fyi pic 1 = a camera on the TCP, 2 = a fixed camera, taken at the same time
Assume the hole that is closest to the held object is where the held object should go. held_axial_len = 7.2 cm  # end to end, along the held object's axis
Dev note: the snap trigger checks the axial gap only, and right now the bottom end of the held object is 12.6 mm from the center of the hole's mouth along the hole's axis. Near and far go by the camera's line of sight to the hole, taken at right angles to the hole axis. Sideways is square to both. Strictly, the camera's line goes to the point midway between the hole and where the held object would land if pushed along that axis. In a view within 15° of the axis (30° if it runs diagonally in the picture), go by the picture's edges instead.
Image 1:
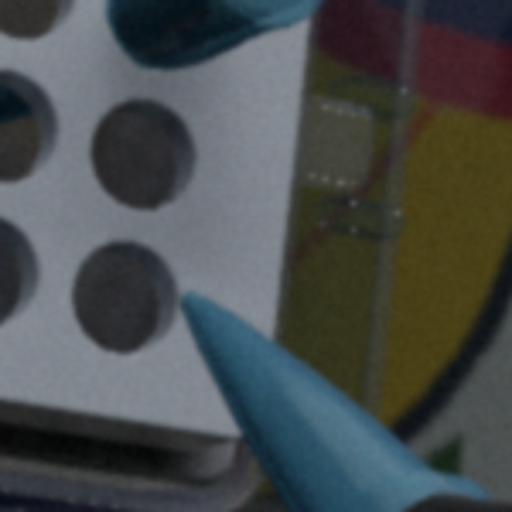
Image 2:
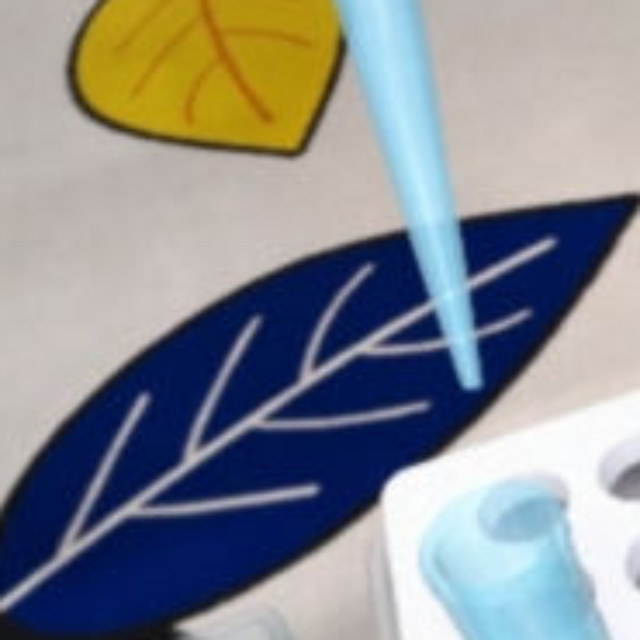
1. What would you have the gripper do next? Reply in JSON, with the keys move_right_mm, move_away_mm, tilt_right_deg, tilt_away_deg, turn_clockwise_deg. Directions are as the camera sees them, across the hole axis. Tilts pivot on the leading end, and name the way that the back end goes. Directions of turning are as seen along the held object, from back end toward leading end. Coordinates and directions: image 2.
{"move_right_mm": -0.1, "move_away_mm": -1.6, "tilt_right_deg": -9, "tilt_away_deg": -20, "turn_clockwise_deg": 0}
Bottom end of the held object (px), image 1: [190, 301]
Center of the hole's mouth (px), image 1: [126, 298]
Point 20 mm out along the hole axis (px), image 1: [235, 263]
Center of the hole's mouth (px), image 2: [522, 503]
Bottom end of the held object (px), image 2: [472, 385]
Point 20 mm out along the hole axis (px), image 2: [446, 328]
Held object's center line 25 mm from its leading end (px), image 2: [393, 64]
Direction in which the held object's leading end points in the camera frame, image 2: [0.17, 0.91, 0.38]
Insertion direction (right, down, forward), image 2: [0.21, 0.69, 0.69]
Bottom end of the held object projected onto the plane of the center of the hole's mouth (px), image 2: [518, 490]
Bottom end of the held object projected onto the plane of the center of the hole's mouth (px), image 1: [124, 321]

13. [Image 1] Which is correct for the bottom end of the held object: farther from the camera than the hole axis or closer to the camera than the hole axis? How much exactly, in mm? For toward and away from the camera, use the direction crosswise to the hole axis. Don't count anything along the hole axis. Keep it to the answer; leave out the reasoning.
Closer, 1 mm
